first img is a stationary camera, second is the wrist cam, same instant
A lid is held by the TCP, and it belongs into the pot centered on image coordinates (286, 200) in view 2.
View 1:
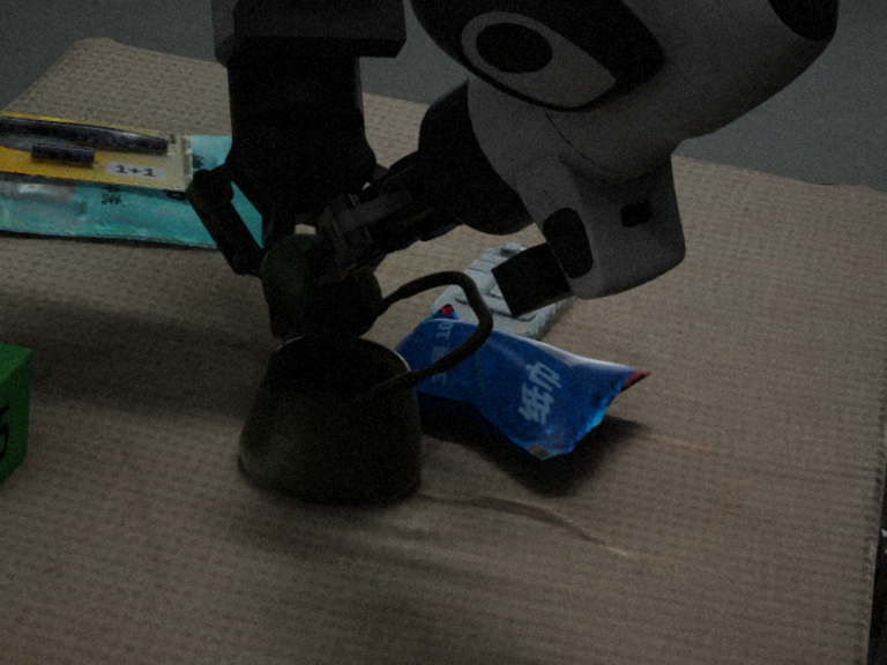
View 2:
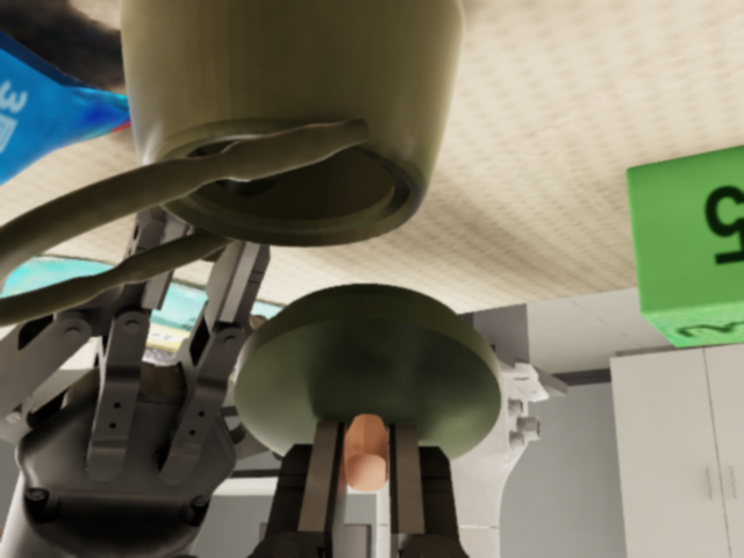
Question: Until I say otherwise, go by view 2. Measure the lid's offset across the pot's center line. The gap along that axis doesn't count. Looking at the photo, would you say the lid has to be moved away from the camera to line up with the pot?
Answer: No
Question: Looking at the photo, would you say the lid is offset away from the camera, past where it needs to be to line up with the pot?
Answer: Yes
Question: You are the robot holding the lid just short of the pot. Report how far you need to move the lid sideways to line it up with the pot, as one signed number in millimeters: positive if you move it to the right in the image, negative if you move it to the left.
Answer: -24 mm
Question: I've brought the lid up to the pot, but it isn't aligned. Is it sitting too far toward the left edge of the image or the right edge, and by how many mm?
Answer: The right edge, 24 mm
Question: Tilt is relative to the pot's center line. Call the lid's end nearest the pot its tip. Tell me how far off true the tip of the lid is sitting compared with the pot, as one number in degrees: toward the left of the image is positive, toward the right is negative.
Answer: -3°
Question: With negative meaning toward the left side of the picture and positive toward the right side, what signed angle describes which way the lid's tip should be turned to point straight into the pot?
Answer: -3°
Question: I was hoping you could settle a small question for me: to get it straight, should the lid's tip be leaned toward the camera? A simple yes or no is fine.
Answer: Yes
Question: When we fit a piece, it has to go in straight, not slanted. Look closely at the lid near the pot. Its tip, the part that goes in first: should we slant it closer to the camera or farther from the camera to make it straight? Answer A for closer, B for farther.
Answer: A
